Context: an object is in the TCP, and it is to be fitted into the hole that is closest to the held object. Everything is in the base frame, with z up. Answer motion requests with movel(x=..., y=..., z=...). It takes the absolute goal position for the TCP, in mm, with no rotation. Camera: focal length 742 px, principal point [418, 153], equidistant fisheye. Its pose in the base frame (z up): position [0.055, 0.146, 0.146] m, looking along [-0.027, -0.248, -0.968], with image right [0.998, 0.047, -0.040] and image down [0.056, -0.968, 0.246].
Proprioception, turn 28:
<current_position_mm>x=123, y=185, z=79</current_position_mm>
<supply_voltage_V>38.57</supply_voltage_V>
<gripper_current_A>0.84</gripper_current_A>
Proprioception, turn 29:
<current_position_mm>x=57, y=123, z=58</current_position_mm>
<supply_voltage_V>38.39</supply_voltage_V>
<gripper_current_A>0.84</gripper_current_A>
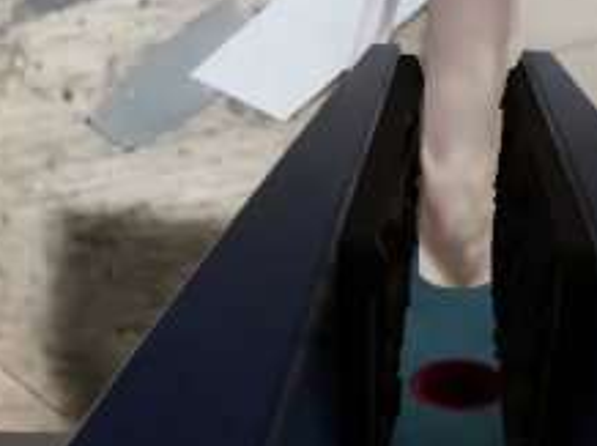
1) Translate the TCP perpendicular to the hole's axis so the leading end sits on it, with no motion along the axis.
movel(x=58, y=123, z=63)
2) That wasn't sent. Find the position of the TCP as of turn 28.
x=123, y=185, z=79
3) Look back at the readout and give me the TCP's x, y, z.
x=57, y=123, z=58
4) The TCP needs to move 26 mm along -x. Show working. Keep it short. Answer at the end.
Now at x=57, y=123, z=58
Move by x=-26, y=0, z=0
x: 57 - 26 = 31
y: 123 + 0 = 123
z: 58 + 0 = 58
=> movel(x=31, y=123, z=58)
